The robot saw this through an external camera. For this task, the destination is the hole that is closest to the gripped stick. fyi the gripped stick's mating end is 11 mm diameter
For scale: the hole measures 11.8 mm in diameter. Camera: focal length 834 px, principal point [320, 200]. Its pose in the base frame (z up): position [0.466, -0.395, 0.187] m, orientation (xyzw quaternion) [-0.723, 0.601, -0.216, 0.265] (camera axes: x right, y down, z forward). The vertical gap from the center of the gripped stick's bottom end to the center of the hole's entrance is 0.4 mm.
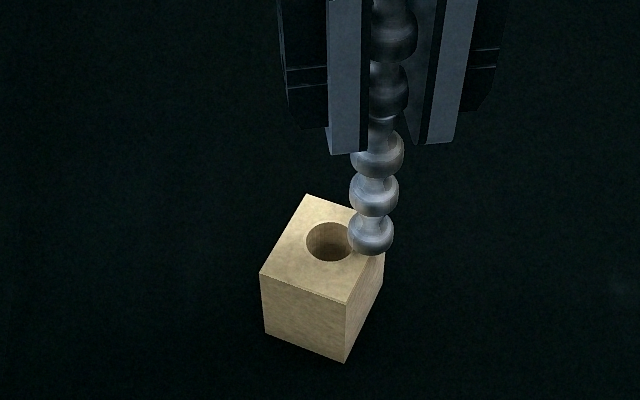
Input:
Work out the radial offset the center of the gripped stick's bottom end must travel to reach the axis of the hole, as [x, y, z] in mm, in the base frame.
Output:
[-2.6, 9.2, 0.0]
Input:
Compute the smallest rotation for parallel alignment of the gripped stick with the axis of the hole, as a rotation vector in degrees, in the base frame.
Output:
[-1, 4, 0]
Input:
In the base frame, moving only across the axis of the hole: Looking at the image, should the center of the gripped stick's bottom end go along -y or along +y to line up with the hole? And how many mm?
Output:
+y, 9 mm
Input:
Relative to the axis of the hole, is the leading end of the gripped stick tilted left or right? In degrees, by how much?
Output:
left, 0.4°
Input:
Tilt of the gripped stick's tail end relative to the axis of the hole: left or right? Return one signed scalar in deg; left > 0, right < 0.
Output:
-0.4
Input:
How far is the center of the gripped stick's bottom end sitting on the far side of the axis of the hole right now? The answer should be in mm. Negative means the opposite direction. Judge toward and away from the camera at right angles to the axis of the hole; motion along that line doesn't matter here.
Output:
1
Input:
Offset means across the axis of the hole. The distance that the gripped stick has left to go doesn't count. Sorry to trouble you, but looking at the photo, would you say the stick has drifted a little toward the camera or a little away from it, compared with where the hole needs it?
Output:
away
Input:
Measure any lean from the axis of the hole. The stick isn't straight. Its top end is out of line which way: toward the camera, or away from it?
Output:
toward
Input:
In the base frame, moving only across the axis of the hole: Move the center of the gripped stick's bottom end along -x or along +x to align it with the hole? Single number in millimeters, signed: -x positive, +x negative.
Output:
3
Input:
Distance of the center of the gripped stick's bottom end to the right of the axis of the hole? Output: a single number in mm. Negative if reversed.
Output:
9
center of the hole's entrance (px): [330, 241]
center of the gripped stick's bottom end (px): [370, 237]
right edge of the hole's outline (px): [355, 242]
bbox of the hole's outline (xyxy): [305, 222, 354, 261]
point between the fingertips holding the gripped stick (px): [383, 88]
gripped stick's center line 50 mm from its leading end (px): [382, 93]
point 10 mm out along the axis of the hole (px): [330, 215]
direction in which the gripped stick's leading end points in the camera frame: [0.00, 0.58, 0.81]
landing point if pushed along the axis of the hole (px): [370, 238]
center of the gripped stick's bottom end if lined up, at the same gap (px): [330, 240]
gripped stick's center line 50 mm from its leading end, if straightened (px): [380, 80]
